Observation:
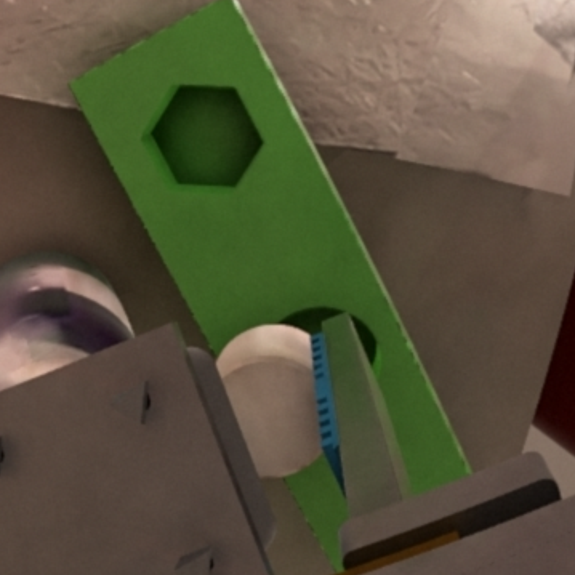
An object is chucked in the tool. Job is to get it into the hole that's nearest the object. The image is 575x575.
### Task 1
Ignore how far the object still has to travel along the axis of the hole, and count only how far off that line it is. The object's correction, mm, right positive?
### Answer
10.6 mm
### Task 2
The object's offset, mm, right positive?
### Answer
-10.6 mm
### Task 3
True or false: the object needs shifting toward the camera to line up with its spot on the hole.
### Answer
False
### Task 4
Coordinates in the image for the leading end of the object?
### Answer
(273, 381)
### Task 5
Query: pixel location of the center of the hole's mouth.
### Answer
(319, 364)
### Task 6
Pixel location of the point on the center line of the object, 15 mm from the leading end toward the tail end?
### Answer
(268, 405)
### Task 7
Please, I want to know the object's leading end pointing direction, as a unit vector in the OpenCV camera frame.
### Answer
[0.12, -0.20, 0.97]
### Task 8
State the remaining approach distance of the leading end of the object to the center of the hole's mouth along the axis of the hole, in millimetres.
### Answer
23.2 mm
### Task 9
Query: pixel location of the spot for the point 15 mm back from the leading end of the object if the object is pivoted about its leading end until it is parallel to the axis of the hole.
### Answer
(269, 407)
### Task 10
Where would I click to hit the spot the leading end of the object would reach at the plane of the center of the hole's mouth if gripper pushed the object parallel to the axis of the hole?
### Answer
(277, 348)
